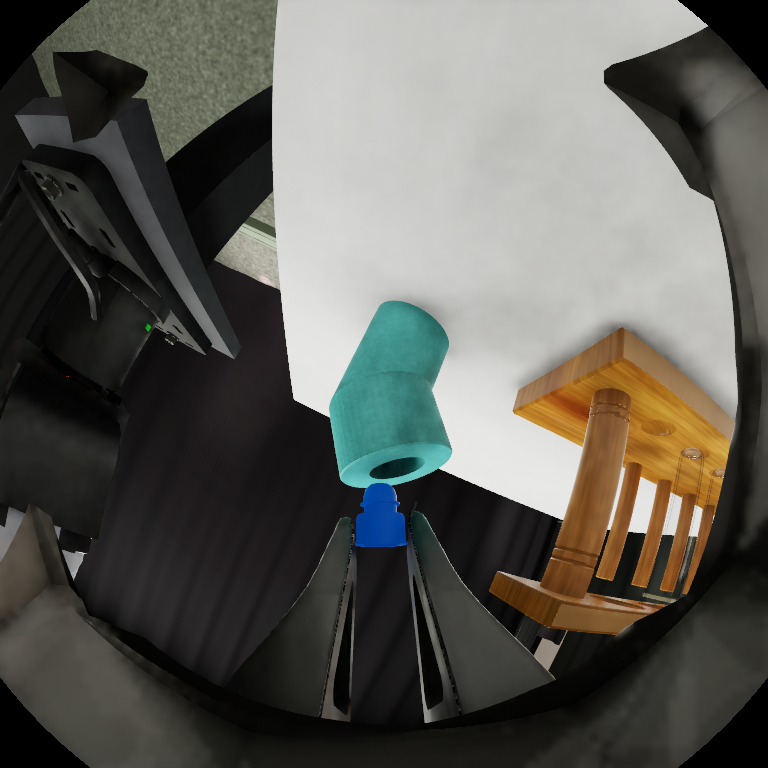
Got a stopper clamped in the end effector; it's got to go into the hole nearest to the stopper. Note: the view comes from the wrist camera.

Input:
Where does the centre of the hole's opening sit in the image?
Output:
(397, 468)

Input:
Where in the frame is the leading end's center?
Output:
(379, 485)

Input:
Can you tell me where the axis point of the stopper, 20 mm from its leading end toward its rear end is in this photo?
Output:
(381, 545)

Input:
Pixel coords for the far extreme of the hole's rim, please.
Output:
(398, 476)

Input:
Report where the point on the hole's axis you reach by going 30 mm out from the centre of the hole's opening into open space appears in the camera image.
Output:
(418, 553)

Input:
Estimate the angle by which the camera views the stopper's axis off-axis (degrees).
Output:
75.5 degrees

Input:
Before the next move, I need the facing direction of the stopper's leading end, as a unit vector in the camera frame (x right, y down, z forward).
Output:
[-0.02, -0.85, 0.53]

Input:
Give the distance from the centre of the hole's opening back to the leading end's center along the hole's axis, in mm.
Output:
5.2 mm

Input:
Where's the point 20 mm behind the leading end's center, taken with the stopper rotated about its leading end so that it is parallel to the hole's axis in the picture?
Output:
(393, 543)

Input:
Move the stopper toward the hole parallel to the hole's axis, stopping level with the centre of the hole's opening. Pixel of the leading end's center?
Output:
(376, 470)

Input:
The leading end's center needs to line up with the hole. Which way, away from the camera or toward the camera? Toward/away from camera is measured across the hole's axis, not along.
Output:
away

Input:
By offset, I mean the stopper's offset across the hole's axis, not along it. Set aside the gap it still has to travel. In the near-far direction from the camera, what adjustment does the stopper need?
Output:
Move it farther from the camera.

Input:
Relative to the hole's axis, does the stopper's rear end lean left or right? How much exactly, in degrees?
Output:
left, 11.1 degrees
